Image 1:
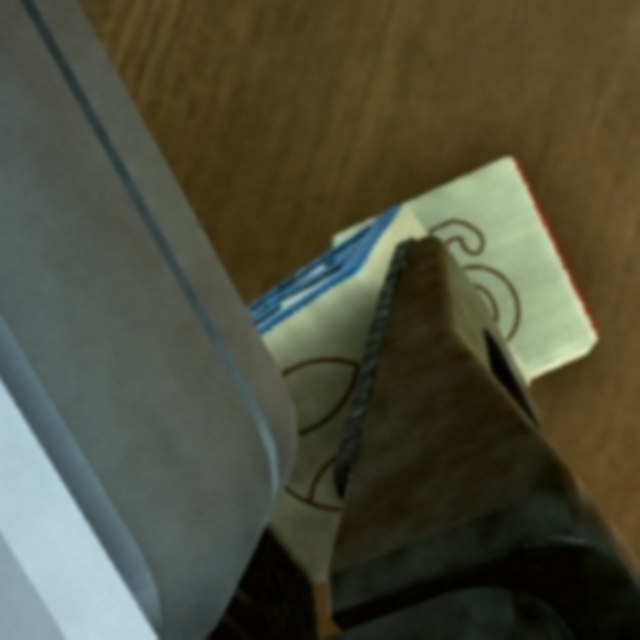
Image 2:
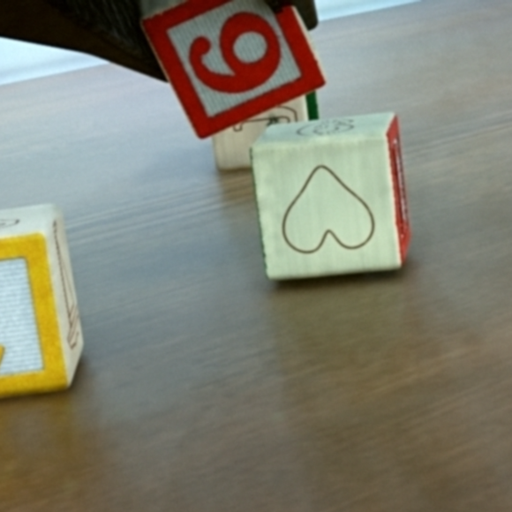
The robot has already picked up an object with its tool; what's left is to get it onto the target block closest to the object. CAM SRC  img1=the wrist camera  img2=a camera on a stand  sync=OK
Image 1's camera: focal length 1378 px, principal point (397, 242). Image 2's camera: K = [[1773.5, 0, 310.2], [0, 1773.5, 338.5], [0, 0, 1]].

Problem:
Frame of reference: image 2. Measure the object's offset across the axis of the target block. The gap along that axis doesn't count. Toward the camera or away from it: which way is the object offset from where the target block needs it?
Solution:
Toward

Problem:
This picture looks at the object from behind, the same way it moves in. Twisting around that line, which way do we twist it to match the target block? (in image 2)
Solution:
Clockwise.

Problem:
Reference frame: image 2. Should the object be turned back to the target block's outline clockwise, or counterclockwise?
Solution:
clockwise

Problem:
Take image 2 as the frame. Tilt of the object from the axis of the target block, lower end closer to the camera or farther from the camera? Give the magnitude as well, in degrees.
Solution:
farther, 18°

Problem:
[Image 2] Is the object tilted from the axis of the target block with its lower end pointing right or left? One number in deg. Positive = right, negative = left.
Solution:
16

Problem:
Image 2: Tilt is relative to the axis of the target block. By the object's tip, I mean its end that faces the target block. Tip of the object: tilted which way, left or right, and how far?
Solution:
16° to the right
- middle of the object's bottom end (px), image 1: (382, 346)
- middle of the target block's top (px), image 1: (462, 287)
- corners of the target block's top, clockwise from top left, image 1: (326, 237), (513, 152), (601, 339), (409, 426)
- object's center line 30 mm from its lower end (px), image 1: (335, 435)
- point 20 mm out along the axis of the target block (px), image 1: (454, 272)
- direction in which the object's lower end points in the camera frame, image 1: [0.17, -0.28, 0.95]
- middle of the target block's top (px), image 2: (324, 127)
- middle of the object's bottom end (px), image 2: (257, 87)
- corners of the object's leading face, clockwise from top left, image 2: (189, 88), (311, 34), (330, 86), (198, 144)
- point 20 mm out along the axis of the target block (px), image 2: (313, 36)
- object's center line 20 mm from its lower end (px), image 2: (219, 8)
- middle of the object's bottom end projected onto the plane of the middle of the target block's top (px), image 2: (263, 136)
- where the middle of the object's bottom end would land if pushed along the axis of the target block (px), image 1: (390, 350)

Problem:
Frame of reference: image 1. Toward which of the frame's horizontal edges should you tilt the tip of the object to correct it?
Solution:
Toward the bottom edge

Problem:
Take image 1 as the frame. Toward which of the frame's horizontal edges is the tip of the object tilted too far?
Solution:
Toward the top edge
